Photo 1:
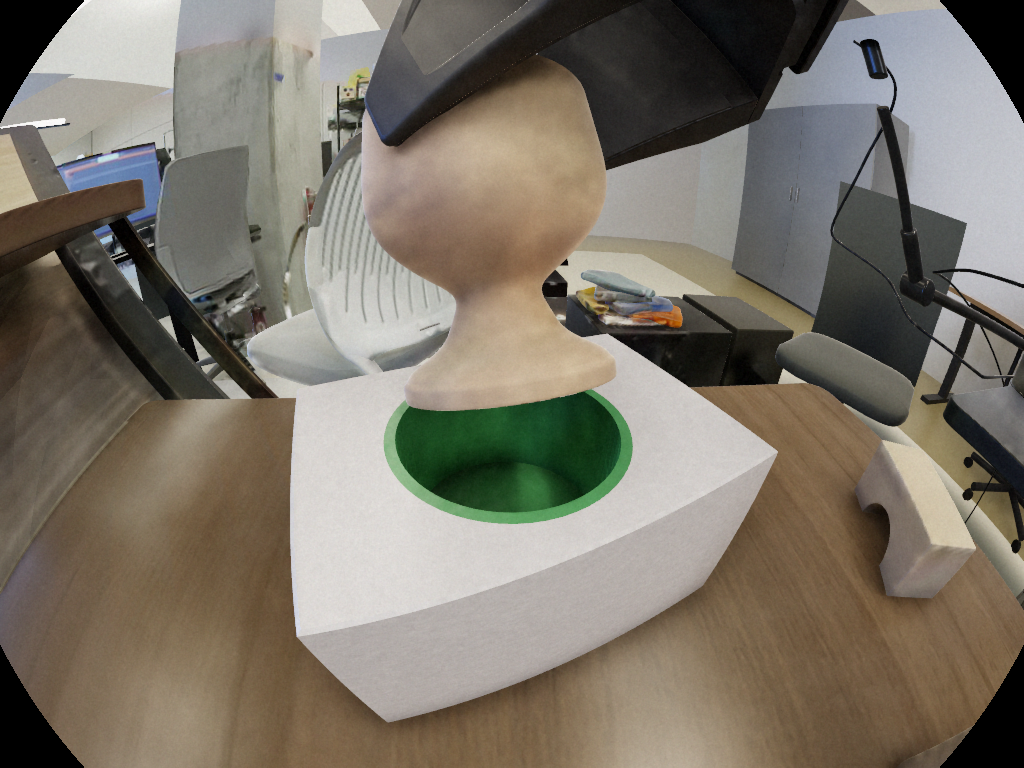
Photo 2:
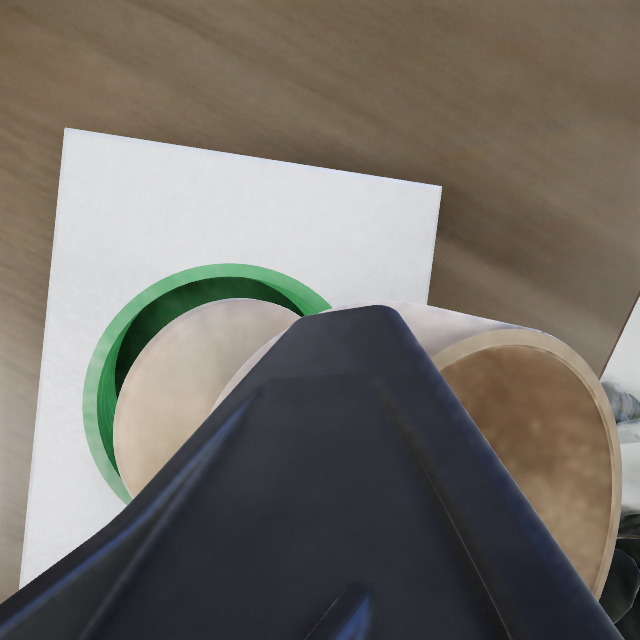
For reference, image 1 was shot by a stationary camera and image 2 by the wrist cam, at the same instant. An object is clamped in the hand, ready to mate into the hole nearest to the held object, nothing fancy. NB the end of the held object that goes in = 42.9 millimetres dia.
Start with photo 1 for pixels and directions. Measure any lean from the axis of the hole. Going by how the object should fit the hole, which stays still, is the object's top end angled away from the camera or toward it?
The top end is angled 22 degrees away from the camera.
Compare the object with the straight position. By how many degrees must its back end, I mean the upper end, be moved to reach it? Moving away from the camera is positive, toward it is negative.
-22°
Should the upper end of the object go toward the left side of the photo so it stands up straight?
No
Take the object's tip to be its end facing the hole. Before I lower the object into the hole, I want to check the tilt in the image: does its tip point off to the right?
Yes
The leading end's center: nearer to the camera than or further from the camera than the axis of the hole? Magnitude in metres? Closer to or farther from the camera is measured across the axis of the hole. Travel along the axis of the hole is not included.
0.0001 m nearer
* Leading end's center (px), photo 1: (511, 386)
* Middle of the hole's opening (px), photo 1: (508, 426)
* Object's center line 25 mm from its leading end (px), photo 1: (493, 258)
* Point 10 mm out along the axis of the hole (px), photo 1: (509, 385)
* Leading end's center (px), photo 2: (232, 417)
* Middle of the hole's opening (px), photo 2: (231, 404)
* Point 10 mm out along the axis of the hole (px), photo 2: (234, 415)
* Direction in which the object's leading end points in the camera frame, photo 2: [-0.56, -0.12, 0.82]
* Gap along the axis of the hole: 0.0099 m
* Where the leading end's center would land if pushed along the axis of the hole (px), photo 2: (229, 405)
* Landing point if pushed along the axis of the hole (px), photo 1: (510, 427)
